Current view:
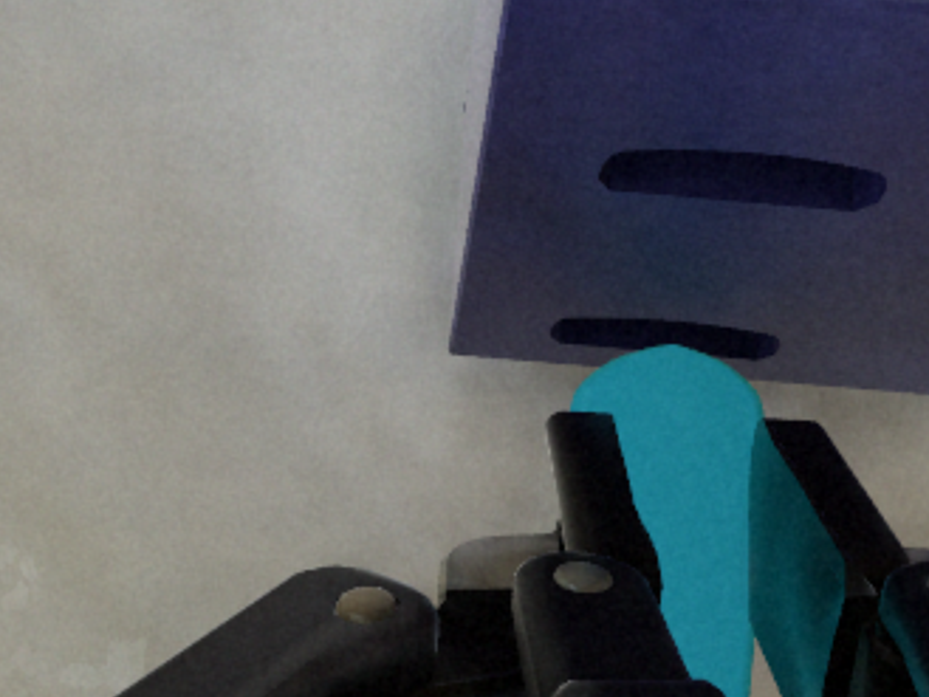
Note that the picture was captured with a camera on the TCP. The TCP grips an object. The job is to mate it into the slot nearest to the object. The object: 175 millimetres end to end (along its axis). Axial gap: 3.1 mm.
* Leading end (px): (668, 347)
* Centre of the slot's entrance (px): (665, 336)
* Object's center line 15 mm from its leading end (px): (667, 477)
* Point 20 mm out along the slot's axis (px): (663, 498)
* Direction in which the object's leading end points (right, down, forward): [0.04, -0.99, 0.15]
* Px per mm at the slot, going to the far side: 3.5
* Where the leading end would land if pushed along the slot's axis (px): (668, 323)
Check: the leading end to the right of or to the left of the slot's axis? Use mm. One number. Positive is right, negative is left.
0.3
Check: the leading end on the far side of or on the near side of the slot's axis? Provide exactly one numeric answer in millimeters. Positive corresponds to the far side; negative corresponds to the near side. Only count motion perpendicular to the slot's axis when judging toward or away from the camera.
-3.8
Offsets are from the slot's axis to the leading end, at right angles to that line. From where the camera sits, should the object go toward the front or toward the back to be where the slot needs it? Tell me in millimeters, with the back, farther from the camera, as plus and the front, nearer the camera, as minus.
+3.8 mm
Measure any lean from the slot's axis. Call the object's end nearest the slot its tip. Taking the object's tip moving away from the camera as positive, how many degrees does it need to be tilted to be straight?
12.7°
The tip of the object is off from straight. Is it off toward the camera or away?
toward
